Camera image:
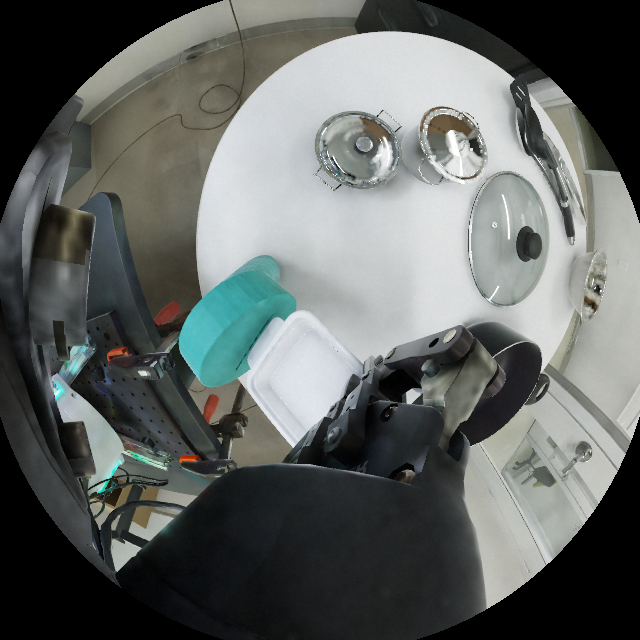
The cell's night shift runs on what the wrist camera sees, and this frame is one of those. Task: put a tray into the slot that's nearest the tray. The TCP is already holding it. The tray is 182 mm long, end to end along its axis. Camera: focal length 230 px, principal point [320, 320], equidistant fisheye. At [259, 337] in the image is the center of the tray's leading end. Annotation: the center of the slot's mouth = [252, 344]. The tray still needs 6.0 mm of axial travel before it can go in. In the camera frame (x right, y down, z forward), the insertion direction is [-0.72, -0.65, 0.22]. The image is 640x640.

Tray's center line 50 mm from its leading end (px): [294, 379]
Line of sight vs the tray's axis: 63°
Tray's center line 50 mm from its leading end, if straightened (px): [299, 377]
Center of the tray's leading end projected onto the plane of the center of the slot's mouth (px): [255, 332]
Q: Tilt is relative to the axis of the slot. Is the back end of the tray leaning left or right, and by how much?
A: Left, 5°
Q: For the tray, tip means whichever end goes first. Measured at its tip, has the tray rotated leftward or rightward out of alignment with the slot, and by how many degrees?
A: Rightward, 5°
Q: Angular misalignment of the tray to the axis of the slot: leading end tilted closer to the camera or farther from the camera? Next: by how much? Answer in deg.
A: Farther, 7°
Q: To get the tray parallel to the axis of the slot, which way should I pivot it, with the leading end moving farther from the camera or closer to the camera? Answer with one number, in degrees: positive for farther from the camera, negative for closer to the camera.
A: -7
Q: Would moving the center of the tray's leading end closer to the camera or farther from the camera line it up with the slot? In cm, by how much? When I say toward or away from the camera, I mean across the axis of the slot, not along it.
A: Hard to tell from this view: somewhere between 1.20 cm farther and 2.40 cm farther. A closer look or another angle would help.
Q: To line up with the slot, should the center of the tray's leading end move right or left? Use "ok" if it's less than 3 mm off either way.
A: Left
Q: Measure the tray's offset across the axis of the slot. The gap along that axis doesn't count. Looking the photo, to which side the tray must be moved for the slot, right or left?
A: Left
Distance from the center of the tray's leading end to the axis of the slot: 1.90 cm
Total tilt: 8°
